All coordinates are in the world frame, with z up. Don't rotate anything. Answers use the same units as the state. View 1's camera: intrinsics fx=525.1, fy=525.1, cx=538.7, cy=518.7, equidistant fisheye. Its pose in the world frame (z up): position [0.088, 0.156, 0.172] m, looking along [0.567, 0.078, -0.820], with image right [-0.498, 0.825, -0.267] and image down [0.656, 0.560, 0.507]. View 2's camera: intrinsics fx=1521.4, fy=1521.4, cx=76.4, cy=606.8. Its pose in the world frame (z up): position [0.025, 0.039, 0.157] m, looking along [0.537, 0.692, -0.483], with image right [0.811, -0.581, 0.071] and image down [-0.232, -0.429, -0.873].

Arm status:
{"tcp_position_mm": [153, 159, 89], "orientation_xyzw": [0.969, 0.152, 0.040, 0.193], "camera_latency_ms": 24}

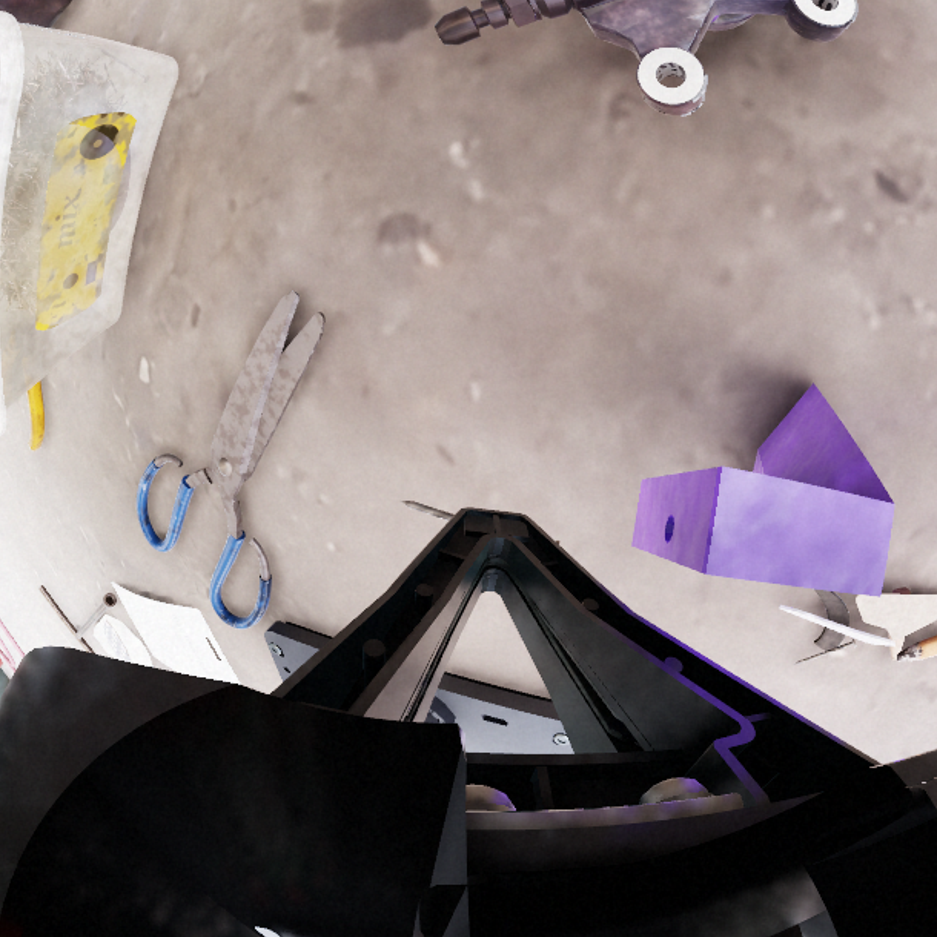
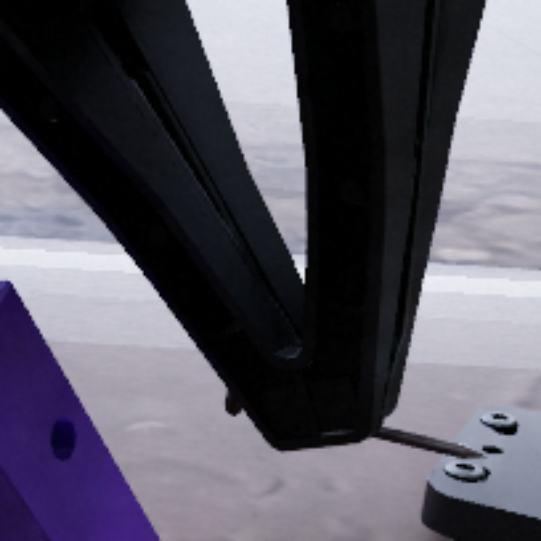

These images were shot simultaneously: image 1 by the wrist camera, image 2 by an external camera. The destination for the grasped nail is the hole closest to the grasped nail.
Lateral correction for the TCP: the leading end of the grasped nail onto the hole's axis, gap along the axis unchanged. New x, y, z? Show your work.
Now at [153, 159, 89]
Move by [-6, -3, -4]
x: 153 - 6 = 147
y: 159 - 3 = 156
z: 89 - 4 = 85
Answer: [147, 156, 85]
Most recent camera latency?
24 ms
